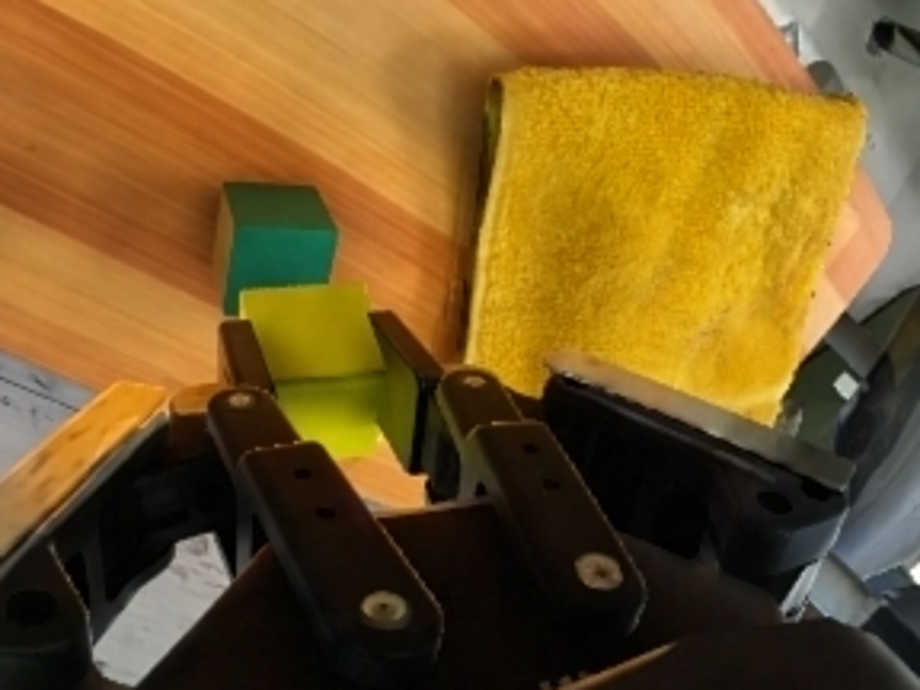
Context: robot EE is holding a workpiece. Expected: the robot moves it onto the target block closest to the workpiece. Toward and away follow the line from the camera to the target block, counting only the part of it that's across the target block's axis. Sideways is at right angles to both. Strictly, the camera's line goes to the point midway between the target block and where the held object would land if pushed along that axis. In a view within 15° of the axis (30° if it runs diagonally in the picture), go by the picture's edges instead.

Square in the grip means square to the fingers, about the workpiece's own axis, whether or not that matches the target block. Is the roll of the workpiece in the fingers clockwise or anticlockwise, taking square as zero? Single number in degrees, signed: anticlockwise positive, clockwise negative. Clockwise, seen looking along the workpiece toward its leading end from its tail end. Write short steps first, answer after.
Across its leading end, its midline runs from [240, 334] to [357, 325]
Square in the fingers, that would run from [240, 333] to [357, 327]
So it's rolled about 2° anticlockwise
=> 2
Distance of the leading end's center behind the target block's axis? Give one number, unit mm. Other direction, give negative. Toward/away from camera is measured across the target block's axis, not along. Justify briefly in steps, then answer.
Leading end at [299, 330], target block at [280, 275]
Gap along the axis ≈ 28.3 mm
Pushed straight on, it lands at [279, 269]
Its miss has a component of 5.7 px toward the viewer
Scale that way ≈ 3.02 px/mm
Offset = 5.7 / 3.02 = 1.9 mm
=> -1.9
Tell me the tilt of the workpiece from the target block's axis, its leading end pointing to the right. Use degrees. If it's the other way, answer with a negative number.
3
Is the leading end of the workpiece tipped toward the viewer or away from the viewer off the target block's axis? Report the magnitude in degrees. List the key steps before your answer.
If it were straight, the workpiece would be seen about 38° from end-on
It's seen about 45° from end-on
Its tail end leans 45 - 38 = 7° away from the viewer, so its leading end points toward the viewer
=> 7 degrees toward
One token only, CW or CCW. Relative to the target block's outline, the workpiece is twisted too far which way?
CCW
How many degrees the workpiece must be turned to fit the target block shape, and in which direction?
8° clockwise
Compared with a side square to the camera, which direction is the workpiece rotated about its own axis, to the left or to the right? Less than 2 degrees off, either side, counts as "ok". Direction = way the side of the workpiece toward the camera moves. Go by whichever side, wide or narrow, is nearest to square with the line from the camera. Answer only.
right
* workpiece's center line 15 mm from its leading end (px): [309, 375]
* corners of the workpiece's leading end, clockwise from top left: [240, 289], [363, 280], [351, 366], [239, 375]
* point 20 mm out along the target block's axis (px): [294, 316]
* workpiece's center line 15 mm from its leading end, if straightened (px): [312, 369]
